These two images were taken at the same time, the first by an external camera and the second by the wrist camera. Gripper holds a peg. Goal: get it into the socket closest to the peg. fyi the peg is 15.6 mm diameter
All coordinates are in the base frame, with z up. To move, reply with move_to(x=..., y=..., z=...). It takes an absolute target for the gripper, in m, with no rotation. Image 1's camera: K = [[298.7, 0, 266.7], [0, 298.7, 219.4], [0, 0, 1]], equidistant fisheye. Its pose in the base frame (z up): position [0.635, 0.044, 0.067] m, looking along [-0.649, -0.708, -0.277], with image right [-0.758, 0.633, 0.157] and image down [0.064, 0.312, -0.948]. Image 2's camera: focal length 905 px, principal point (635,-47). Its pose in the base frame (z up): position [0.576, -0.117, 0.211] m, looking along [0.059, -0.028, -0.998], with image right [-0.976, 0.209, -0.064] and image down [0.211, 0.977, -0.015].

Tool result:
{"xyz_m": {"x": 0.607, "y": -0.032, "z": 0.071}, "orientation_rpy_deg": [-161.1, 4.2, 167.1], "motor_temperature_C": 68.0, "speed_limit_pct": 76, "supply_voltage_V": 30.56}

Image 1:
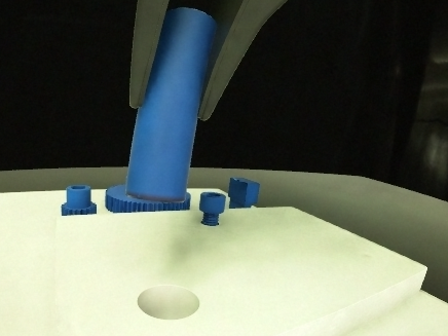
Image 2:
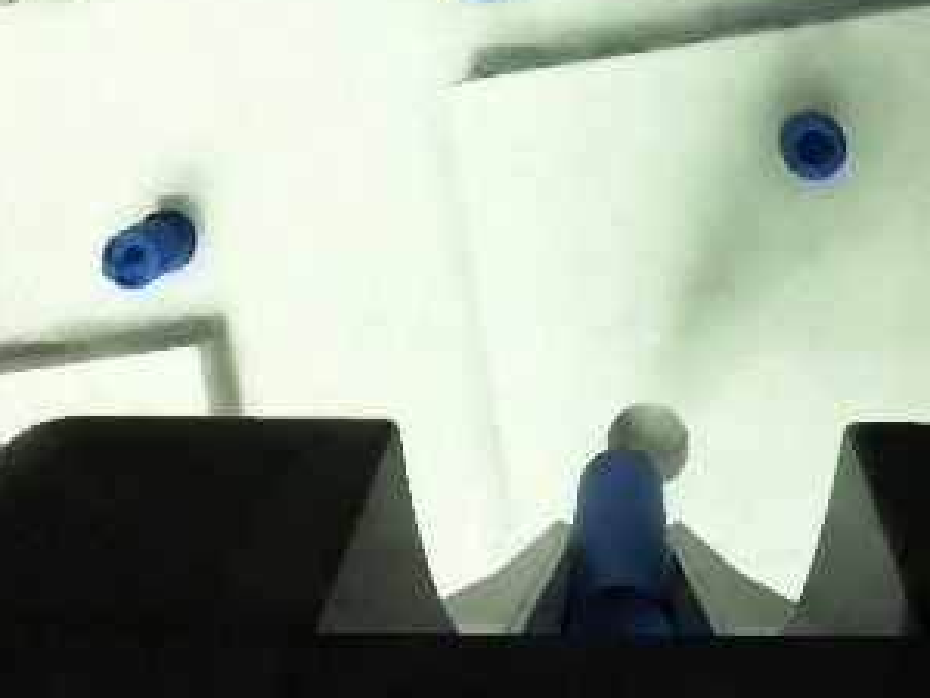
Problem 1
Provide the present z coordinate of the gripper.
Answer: 0.071 m

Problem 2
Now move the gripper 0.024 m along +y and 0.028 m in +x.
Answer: move_to(x=0.635, y=-0.008, z=0.071)

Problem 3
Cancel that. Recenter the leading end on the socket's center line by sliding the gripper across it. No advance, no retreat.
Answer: move_to(x=0.605, y=-0.026, z=0.071)
